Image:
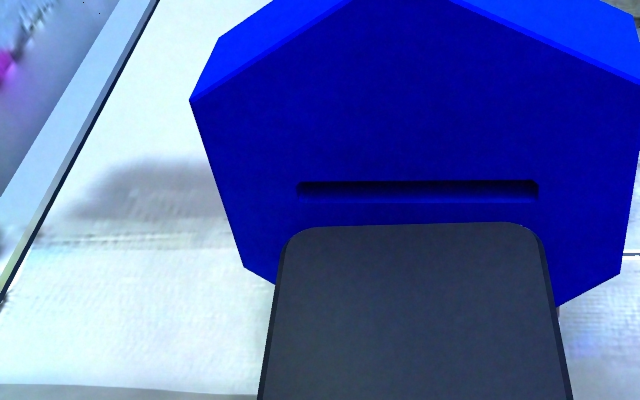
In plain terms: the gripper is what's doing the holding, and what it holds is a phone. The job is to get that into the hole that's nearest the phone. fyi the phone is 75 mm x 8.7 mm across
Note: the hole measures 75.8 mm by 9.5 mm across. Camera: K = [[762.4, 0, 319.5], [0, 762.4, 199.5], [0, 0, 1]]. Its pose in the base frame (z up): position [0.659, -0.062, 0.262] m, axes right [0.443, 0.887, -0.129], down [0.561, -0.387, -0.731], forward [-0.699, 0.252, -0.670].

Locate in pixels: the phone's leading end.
(409, 230)
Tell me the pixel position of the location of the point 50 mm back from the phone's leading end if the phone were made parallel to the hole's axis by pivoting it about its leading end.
(393, 371)
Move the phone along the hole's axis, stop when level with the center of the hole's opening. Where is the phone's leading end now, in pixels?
(413, 192)
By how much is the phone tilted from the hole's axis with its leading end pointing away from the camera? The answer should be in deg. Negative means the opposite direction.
2
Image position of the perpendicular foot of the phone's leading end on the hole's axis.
(409, 229)
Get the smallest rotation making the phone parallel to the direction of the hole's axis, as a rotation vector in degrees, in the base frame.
[1, 1, -5]
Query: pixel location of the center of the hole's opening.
(413, 191)
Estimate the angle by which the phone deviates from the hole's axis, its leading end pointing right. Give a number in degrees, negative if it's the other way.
-5
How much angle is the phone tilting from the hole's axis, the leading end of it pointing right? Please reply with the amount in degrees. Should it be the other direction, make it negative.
-5
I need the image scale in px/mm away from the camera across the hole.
2.3
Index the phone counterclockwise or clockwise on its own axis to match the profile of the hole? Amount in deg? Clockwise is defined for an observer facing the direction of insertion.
counterclockwise, 2°
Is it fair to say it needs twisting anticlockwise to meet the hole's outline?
Yes
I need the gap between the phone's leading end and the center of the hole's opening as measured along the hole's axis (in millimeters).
16.8 mm
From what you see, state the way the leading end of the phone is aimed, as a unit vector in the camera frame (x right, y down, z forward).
[0.08, -0.67, 0.74]
